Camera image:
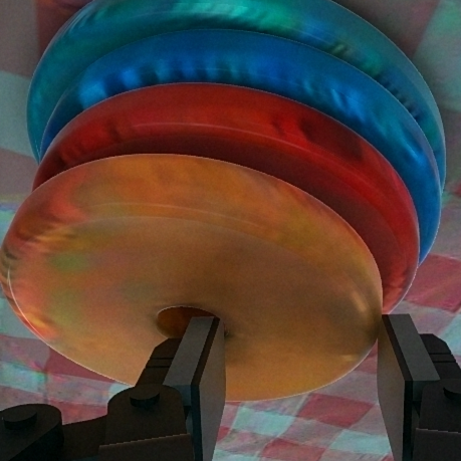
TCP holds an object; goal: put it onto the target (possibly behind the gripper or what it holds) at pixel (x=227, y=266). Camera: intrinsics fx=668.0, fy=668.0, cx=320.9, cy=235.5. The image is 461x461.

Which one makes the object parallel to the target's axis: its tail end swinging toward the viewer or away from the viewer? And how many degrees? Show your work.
Leading end at (202, 274)
10 mm back along its center line: (194, 309)
If it were straight, that would be at (194, 309)
The difference has a component of 0.0 px toward the viewer
At about 2.17 px/mm, that's 0.0 / 2.17 = 0.0 mm
Its tail end leans asin(0.0 / 10) = 0° that way
Answer: 0°
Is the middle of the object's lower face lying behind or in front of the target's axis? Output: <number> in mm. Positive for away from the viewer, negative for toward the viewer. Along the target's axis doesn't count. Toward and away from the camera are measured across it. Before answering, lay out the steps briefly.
Leading end at (202, 274), target at (227, 266)
Gap along the axis ≈ 6.6 mm
Pushed straight on, it lands at (207, 252)
Its miss has a component of 10.1 px toward the viewer
Scale that way ≈ 2.25 px/mm
Offset = 10.1 / 2.25 = 4.5 mm
Answer: -4.5
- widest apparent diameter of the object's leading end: 359 px
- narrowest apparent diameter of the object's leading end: 200 px
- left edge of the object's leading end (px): (22, 239)
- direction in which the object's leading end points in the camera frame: [0.07, -0.78, 0.62]
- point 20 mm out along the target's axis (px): (214, 335)
